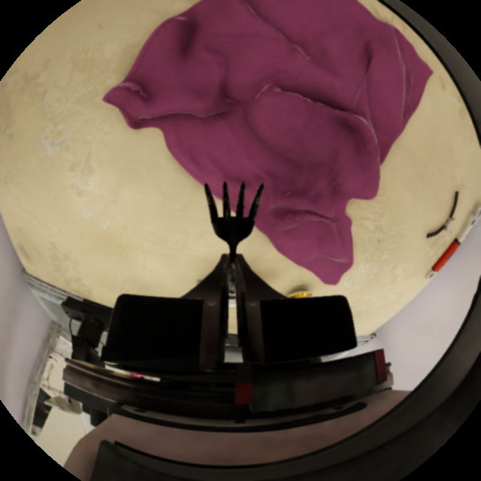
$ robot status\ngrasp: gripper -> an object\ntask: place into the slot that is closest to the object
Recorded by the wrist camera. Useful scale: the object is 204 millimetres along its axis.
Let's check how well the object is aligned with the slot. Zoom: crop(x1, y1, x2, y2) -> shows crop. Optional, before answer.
crop(190, 230, 290, 330)
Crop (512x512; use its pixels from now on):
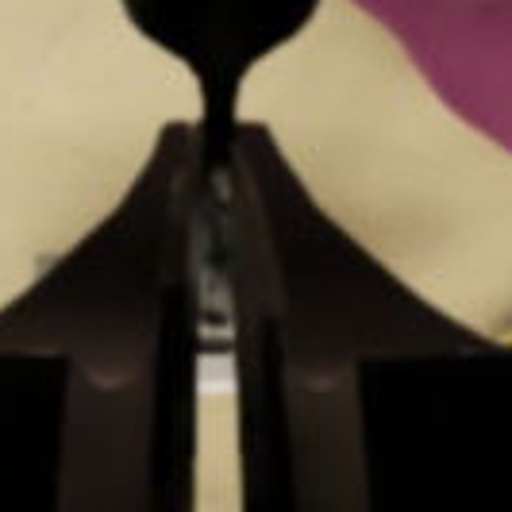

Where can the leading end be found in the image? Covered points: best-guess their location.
(217, 326)

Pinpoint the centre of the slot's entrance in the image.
(210, 345)

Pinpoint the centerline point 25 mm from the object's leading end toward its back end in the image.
(218, 304)

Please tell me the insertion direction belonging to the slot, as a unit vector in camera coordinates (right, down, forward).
[-0.05, 0.40, 0.92]

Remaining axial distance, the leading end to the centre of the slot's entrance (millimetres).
Unclear from nearly end-on: about 0 to 8 mm. A look from the side would help.

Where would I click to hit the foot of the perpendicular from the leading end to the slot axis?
(210, 345)

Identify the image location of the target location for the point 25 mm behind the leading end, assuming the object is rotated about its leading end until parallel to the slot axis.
(218, 311)

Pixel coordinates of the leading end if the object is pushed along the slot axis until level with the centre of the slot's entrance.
(217, 326)

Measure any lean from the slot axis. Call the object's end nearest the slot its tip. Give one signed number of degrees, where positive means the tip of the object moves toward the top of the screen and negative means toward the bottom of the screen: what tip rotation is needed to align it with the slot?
3.5

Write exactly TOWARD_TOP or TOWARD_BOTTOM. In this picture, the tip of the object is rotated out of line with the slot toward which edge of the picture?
TOWARD_BOTTOM

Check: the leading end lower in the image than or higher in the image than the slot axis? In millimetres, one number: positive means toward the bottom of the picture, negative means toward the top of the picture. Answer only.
-4.8
